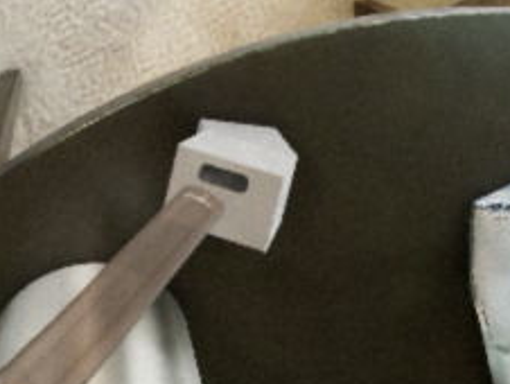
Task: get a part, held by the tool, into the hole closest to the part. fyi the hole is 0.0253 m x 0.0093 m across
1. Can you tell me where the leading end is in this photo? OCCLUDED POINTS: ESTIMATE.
(207, 197)

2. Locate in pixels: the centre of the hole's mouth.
(223, 178)

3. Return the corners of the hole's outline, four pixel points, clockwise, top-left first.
(201, 161), (250, 177), (245, 195), (196, 179)

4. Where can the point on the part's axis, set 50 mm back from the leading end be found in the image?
(176, 229)

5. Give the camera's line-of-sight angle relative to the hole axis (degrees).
19 degrees

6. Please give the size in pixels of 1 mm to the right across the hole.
2.0

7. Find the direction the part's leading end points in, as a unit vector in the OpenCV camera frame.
[0.25, -0.07, 0.97]

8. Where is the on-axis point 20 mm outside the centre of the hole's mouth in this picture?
(212, 188)

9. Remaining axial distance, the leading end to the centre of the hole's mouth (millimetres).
Can't tell exactly from this far: about 0 to 29 mm. A closer look would help.

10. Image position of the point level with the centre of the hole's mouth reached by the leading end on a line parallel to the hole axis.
(208, 196)

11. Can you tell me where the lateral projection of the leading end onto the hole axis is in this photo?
(222, 179)

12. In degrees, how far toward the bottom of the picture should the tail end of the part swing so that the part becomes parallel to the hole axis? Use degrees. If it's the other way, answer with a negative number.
-1

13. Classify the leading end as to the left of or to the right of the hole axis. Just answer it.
left

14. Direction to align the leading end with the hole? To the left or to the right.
right

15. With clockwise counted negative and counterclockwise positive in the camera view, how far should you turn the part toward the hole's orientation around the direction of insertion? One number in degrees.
+13°

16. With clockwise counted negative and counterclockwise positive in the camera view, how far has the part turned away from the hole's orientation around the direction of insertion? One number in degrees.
-13°

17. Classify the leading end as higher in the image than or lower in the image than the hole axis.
lower

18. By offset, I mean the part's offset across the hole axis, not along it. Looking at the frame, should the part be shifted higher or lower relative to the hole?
Higher
